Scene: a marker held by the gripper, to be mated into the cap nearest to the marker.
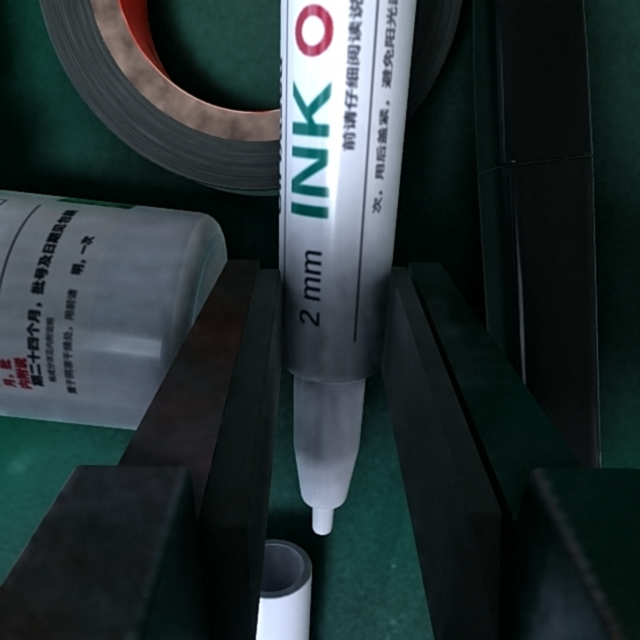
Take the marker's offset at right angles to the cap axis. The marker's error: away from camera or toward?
Toward the camera.

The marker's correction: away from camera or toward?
Away from the camera.

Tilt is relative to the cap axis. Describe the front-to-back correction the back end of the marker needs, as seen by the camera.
Leaning away from the camera

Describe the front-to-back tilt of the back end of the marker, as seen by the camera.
Leaning toward the camera

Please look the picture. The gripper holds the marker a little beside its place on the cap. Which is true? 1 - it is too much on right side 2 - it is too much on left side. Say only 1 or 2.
1

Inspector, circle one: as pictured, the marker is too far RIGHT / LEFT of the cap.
Right
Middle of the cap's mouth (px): (271, 566)
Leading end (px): (322, 532)
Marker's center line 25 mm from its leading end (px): (328, 402)
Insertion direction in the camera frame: [-0.03, 0.95, 0.32]
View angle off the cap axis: 47 deg
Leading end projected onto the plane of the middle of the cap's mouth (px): (319, 593)
